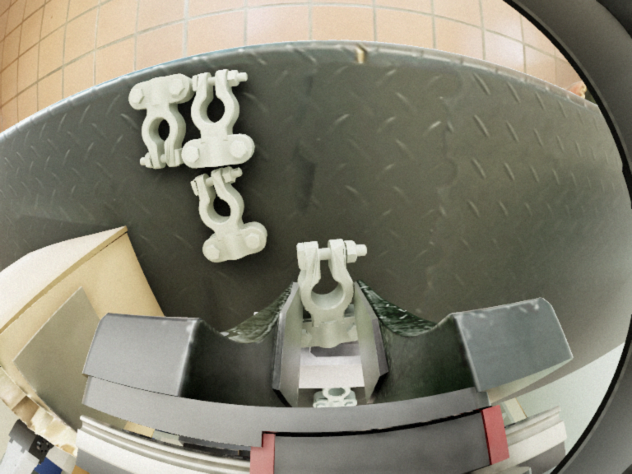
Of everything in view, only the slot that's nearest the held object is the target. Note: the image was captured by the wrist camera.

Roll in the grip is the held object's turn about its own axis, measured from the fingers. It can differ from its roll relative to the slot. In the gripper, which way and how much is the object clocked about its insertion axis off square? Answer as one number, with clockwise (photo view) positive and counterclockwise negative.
-7°
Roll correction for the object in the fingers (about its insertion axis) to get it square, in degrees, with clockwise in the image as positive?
7°
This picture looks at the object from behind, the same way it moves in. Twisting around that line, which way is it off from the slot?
Counterclockwise.
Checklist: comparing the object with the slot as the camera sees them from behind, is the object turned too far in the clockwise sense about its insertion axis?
No
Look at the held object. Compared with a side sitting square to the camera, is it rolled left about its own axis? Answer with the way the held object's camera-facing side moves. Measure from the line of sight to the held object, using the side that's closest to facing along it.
no
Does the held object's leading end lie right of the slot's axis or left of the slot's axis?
left
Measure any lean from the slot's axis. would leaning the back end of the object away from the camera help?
no
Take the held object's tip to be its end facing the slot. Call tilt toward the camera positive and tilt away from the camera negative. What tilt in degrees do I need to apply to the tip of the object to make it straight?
-17°
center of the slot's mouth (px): (349,343)
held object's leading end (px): (327,339)
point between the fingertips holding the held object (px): (325,279)
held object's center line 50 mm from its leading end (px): (324,263)
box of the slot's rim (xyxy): [309, 329, 390, 357]
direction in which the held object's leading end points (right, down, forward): [0.05, 0.94, 0.34]
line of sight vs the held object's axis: 48 deg
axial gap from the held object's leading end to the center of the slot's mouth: 4.7 mm
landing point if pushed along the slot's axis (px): (327,343)
